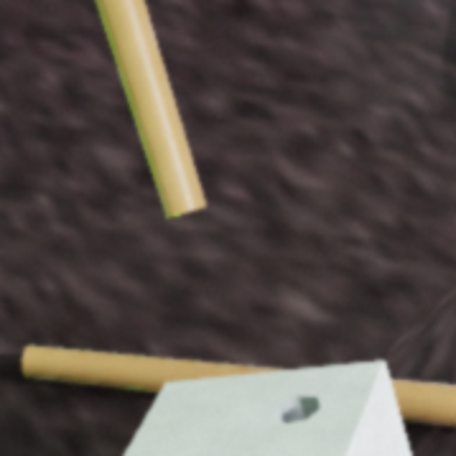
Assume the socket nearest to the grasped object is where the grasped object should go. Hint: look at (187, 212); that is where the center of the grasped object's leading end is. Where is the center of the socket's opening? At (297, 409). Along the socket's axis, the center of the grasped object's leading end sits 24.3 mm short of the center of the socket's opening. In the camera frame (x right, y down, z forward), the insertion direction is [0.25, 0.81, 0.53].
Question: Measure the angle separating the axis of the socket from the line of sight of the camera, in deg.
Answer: 60.4
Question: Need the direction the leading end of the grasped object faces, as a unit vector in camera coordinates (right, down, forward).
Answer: [0.29, 0.95, 0.14]
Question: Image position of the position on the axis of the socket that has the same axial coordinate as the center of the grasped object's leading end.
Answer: (235, 215)
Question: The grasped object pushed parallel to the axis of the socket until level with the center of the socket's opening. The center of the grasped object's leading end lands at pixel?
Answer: (251, 401)
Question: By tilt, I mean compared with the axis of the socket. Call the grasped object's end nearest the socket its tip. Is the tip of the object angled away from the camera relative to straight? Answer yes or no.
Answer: no
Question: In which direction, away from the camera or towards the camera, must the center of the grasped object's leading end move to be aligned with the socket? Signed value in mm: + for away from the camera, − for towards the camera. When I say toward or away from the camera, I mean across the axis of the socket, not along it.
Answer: -5.0
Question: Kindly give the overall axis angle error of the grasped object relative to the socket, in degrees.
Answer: 23.8
